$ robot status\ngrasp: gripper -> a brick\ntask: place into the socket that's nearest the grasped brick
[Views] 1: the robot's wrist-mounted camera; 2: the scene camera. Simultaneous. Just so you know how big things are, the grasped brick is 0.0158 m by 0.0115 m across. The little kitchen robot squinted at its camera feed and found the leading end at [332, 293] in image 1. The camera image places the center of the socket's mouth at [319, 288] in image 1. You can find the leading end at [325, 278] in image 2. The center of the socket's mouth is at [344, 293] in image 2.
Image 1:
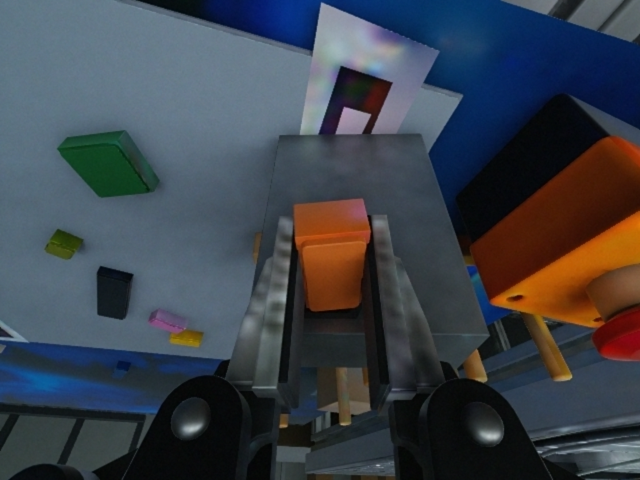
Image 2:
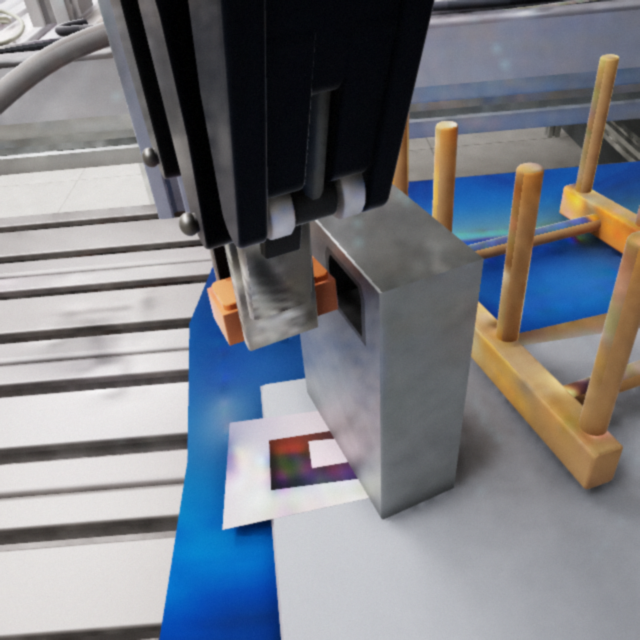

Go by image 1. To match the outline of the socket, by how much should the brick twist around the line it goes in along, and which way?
Clockwise, 6°.
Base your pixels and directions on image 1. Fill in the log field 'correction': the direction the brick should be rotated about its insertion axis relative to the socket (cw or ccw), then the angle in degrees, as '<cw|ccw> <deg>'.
cw 6
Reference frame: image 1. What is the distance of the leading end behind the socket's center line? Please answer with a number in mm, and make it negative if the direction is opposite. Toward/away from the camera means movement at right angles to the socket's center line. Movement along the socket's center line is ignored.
-4
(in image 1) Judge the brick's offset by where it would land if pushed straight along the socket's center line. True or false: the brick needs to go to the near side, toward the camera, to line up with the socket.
False
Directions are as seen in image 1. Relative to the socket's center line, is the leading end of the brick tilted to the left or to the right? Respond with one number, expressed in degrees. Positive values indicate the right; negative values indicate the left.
1
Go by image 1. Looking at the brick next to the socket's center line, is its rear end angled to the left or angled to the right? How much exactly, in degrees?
left, 1°
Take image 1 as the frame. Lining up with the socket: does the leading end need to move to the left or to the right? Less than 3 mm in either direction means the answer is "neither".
left
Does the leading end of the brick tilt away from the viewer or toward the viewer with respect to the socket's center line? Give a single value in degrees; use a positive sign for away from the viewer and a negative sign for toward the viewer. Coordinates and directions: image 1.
1
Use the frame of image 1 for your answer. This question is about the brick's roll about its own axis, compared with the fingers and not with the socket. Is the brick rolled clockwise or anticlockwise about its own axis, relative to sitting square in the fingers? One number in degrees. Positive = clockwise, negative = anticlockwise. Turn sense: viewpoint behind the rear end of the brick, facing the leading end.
-6
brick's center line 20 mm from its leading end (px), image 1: [331, 253]
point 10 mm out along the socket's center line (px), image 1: [319, 270]
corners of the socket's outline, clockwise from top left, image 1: [288, 266], [352, 266], [355, 313], [283, 312]
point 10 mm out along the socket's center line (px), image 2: [312, 304]
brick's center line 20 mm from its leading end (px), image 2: [258, 300]
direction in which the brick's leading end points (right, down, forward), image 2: [0.91, -0.31, 0.29]
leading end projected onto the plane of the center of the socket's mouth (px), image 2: [338, 274]
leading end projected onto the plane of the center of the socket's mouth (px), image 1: [332, 300]
